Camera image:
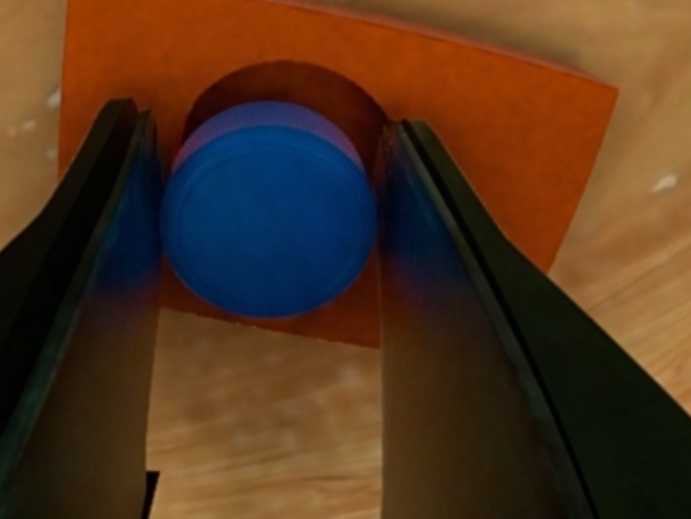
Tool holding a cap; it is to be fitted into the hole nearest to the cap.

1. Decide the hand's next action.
Swing the cap's back end 5° to the left, pivoting on its leading end. Shift the cap 2.1 mm to the right and 3.0 mm toward the viewer. Then slide it straight in.
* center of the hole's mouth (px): (285, 176)
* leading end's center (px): (268, 197)
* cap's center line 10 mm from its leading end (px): (268, 229)
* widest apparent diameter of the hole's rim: 231 px
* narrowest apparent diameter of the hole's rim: 212 px
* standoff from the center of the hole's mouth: 2.1 mm
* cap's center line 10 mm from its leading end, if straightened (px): (261, 229)
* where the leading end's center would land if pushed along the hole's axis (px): (269, 191)
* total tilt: 5°
